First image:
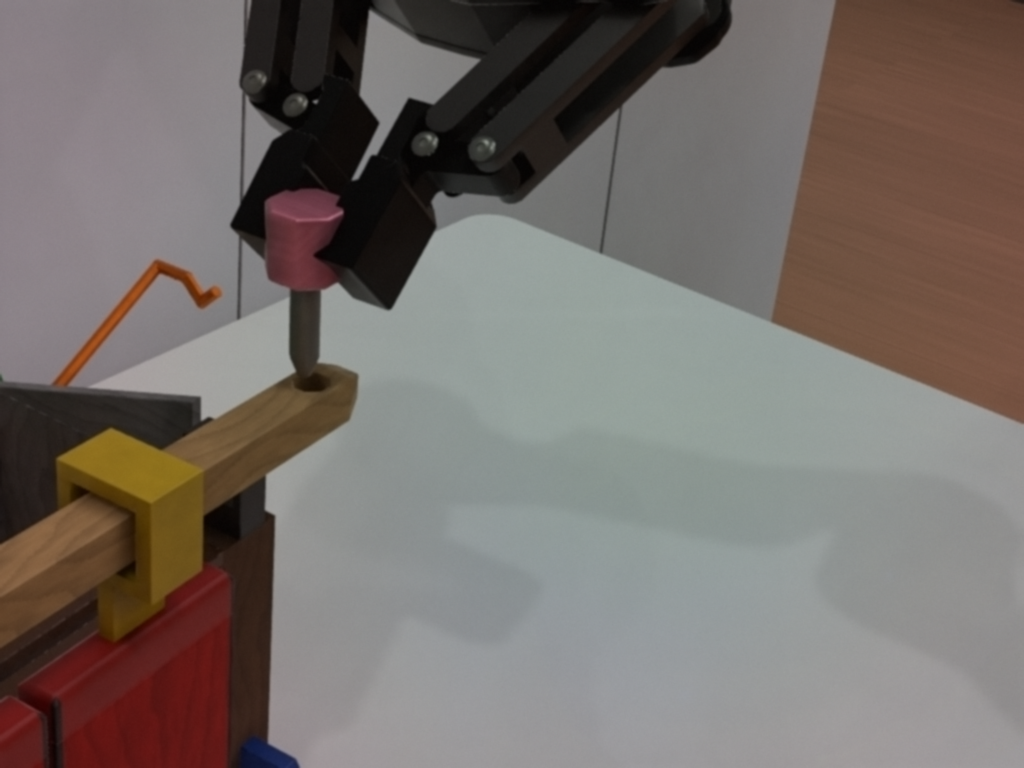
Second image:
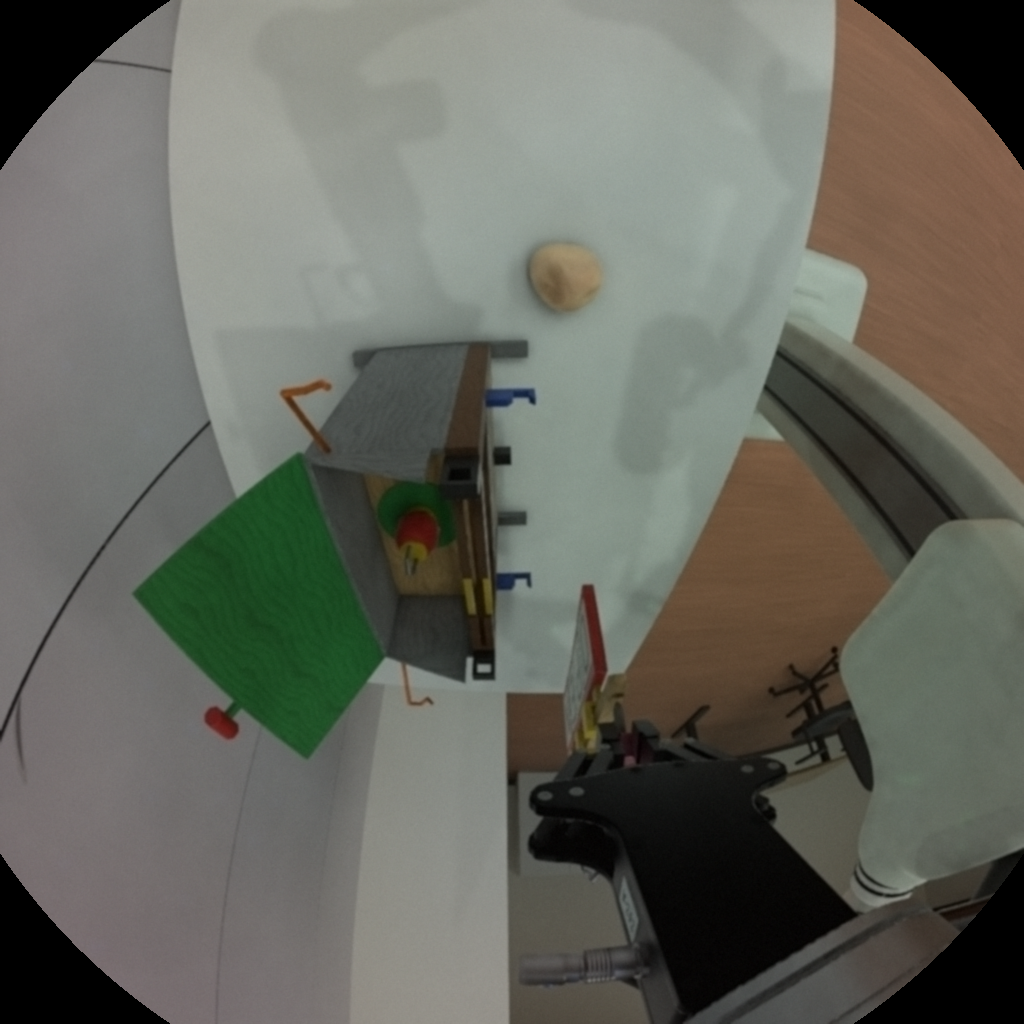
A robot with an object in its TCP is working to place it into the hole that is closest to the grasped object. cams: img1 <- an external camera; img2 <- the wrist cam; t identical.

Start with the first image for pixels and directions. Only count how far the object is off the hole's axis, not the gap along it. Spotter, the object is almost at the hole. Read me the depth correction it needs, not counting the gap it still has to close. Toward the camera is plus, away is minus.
-2.0 mm

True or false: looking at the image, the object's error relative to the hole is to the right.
False

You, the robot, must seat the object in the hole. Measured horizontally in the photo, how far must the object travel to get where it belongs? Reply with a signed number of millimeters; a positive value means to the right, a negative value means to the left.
+1.3 mm
